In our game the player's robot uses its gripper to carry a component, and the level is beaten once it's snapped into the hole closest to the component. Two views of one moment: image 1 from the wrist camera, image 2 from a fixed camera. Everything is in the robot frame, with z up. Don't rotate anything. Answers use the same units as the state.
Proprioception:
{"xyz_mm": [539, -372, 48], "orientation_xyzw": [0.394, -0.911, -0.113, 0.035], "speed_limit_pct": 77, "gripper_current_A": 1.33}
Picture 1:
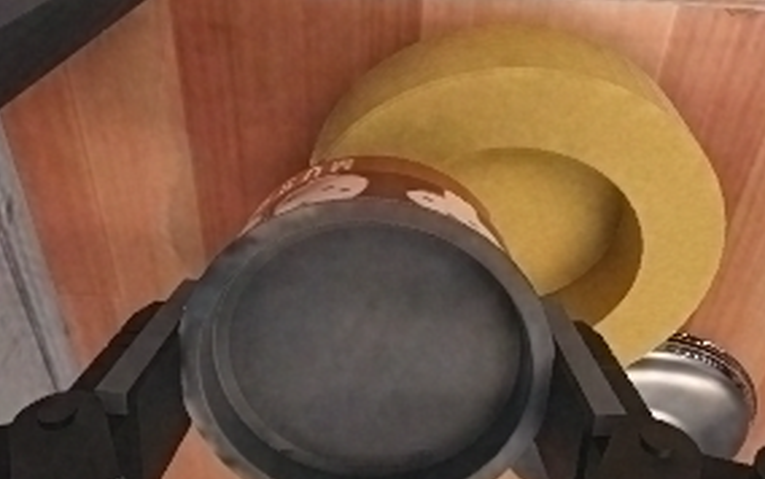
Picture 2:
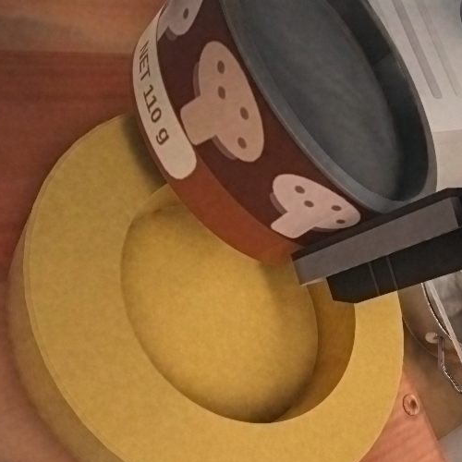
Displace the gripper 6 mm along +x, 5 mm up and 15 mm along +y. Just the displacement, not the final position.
[6, 15, 5]
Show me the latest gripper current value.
1.33 A
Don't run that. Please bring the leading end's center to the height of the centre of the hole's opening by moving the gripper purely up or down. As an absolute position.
[539, -372, 33]
